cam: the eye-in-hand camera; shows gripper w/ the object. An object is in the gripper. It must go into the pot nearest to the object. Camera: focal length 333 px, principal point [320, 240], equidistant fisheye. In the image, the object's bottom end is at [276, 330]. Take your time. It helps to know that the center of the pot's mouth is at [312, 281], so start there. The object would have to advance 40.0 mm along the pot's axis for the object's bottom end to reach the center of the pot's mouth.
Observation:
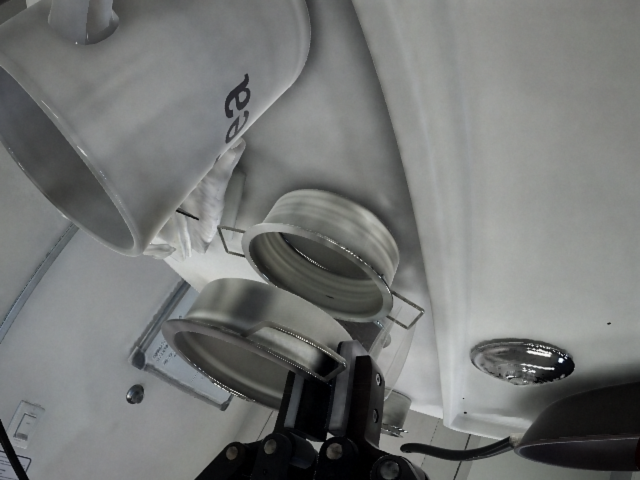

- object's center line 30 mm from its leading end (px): [252, 382]
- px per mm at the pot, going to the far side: 0.7
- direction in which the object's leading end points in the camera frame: [0.32, -0.69, 0.65]
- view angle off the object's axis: 67°
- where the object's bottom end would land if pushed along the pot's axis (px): [310, 267]
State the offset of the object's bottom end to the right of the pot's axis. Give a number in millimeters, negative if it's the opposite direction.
-5.0
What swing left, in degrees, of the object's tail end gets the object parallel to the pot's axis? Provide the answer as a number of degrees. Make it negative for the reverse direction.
3
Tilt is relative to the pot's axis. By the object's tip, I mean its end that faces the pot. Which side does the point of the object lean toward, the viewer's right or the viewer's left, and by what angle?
The viewer's left, 3°
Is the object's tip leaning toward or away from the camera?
It's leaning away from the camera.
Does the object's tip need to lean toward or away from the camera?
It needs to lean toward the camera.
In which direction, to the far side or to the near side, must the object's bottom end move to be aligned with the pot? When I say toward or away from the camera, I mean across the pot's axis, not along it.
far side
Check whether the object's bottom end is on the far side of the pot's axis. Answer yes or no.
no
